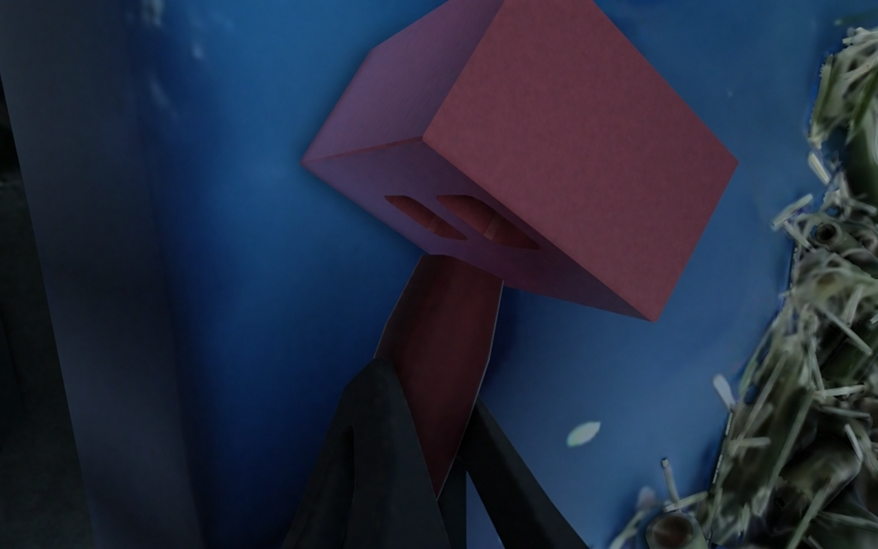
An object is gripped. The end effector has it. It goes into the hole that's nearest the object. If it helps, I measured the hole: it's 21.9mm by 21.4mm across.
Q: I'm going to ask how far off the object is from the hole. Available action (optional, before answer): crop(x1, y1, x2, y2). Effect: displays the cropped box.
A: crop(260, 140, 590, 470)
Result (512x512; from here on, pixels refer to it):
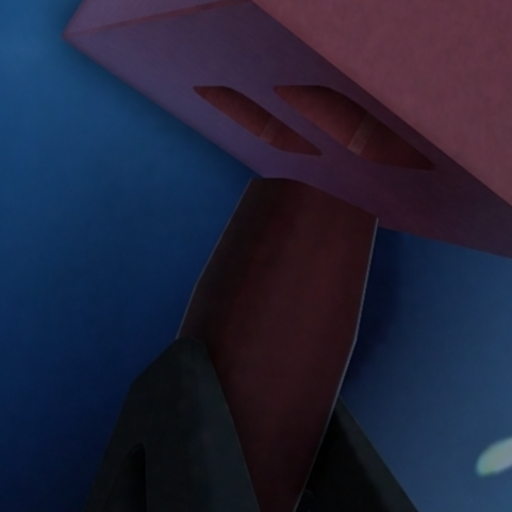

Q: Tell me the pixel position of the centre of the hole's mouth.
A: [352, 127]

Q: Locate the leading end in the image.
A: [313, 198]

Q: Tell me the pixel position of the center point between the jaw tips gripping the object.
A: [234, 380]

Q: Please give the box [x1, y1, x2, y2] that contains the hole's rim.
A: [263, 84, 447, 173]

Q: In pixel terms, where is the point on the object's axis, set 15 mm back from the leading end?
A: [279, 296]

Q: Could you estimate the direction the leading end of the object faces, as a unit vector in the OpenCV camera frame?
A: [0.33, -0.93, 0.14]

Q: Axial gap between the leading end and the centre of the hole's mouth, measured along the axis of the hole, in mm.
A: 11 mm

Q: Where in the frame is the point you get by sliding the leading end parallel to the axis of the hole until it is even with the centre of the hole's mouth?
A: [351, 132]

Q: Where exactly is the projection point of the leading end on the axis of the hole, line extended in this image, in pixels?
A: [313, 195]

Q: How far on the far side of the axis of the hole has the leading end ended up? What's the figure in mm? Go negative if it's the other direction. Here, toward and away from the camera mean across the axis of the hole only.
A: 2

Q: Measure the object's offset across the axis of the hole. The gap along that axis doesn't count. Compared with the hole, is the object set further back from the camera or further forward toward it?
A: Further back

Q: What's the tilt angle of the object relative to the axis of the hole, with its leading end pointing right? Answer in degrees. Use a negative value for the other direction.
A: -11

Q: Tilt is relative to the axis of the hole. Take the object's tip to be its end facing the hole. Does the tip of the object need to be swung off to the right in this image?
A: Yes.

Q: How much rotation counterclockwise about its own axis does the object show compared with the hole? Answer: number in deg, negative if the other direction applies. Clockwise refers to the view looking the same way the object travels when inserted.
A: 0

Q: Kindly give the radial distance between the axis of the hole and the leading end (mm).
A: 2
